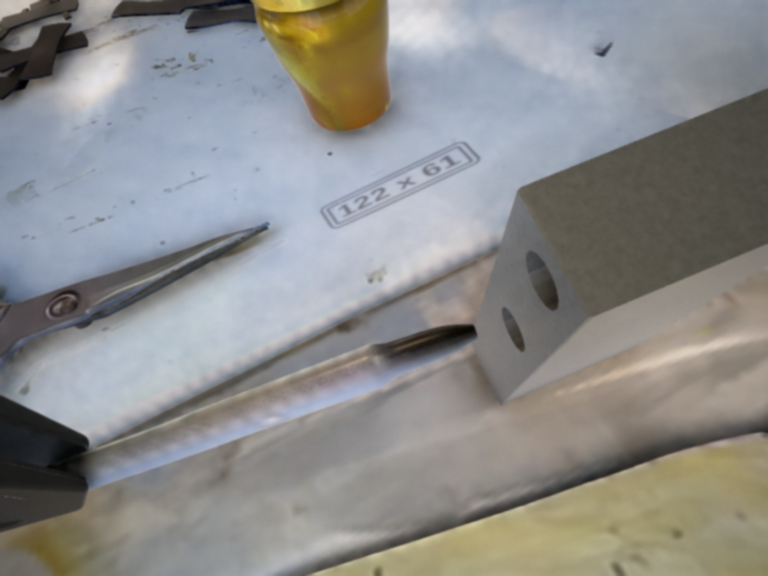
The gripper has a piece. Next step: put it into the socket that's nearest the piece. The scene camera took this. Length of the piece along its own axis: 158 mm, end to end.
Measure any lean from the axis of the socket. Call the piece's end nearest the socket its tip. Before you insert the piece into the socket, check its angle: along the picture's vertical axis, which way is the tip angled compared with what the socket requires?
Down
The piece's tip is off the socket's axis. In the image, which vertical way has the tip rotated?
Down
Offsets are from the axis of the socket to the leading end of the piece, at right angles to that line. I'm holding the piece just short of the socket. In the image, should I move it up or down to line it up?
down
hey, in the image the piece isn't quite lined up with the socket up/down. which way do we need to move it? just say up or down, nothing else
down
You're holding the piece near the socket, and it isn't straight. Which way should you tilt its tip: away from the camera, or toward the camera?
away
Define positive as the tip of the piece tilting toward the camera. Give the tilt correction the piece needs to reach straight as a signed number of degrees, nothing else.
-4
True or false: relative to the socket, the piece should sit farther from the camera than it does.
True
